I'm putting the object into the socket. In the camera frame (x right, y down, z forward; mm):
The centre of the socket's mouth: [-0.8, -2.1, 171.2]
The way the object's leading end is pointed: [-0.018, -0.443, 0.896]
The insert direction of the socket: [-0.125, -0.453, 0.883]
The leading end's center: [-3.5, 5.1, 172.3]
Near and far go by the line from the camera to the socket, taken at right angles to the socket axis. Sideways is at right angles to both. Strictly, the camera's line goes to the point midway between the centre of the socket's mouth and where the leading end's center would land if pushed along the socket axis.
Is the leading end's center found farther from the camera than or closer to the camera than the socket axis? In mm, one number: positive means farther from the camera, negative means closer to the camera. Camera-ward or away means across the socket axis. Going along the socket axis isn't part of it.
6.1
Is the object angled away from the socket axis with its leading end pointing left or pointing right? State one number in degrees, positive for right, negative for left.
6
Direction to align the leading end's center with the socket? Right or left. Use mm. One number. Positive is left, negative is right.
-4.4
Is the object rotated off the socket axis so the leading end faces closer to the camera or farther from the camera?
Farther
